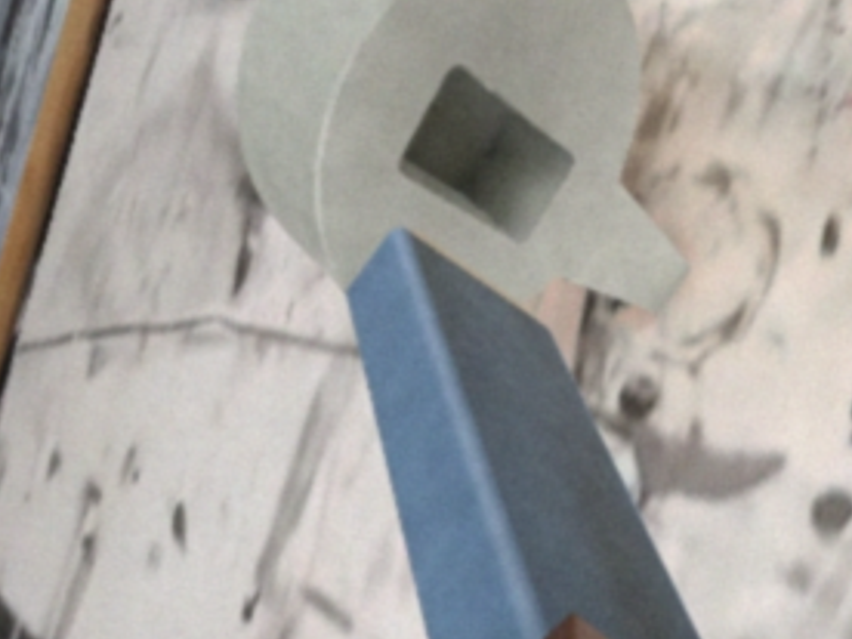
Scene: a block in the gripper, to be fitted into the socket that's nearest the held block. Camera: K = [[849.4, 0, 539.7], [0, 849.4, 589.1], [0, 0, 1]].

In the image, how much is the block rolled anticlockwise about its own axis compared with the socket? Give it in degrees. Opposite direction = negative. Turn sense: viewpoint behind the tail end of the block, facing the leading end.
-1
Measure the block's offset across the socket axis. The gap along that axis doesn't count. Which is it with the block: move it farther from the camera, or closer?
Move it farther from the camera, 16.3 mm.
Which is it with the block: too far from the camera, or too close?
Too close to the camera, 16.3 mm.
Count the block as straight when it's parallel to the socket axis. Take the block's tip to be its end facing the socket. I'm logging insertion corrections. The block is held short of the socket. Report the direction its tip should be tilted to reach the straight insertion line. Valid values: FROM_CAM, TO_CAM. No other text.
TO_CAM
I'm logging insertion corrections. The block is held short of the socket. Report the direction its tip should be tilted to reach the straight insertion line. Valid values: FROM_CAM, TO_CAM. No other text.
TO_CAM
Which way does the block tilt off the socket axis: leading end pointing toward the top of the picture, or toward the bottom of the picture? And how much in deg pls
Up, 12 degrees
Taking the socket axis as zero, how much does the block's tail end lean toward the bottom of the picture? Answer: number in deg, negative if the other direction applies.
12
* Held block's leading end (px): (448, 302)
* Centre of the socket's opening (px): (493, 164)
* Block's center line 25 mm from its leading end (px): (478, 381)
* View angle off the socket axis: 46 degrees
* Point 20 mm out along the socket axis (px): (552, 212)
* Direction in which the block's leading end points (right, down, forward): [-0.27, -0.75, 0.61]
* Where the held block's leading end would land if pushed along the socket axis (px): (372, 228)
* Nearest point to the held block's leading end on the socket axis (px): (574, 230)
